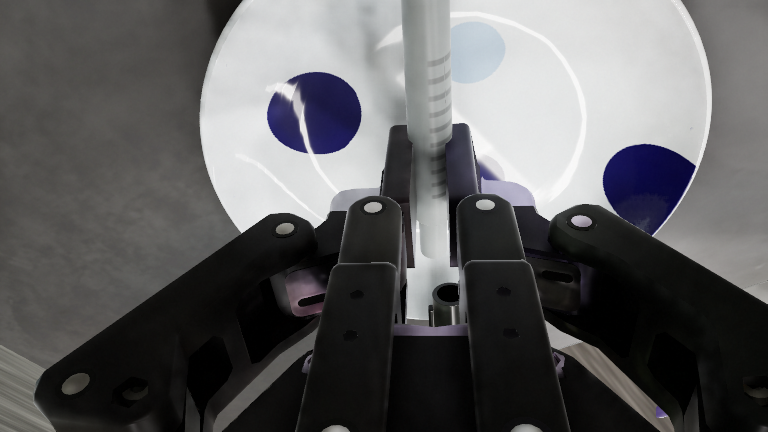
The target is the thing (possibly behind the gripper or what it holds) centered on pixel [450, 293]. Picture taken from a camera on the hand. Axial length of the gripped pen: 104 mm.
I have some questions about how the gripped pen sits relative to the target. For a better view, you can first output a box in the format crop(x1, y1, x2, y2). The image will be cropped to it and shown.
crop(330, 150, 520, 340)
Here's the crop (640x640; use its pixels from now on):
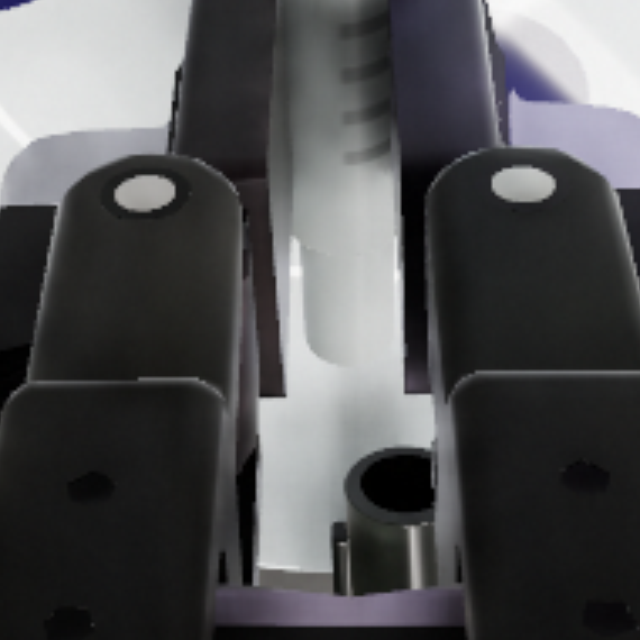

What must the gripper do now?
Swing the gripped pen's back end 16 degrees away from the camera, pivoting on its leading end. Shift the gripped pen 5.1 mm right and 2.1 mm toward the camera. Then slide it straight in.

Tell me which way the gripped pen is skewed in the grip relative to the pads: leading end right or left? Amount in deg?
0 degrees

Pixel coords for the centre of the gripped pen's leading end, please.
(349, 330)

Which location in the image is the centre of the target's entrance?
(405, 483)

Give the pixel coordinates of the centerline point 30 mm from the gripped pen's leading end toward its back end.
(341, 114)

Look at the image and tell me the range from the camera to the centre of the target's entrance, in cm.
20.2 cm

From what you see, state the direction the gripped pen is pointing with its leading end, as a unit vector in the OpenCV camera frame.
[0.08, 0.65, 0.75]

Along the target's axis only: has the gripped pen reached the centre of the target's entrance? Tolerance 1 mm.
No

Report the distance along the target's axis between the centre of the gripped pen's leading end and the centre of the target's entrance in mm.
17.4 mm

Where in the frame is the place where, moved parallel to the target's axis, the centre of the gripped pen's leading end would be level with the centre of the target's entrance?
(354, 470)

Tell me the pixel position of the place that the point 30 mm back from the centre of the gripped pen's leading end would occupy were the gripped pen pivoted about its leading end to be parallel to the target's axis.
(338, 54)
